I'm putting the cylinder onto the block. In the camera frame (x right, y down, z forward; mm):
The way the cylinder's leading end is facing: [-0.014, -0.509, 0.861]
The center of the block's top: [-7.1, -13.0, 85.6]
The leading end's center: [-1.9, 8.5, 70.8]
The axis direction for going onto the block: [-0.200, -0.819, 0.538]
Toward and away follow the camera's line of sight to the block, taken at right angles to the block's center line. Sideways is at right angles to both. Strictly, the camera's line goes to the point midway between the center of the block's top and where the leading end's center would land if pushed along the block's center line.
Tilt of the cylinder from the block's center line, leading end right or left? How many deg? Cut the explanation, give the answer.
right, 7.7°
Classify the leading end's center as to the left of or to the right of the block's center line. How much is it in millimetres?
left, 0.2 mm
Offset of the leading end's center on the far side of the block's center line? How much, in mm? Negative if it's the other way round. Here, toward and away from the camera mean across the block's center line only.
-0.6
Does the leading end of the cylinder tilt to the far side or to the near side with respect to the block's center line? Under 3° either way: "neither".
far side
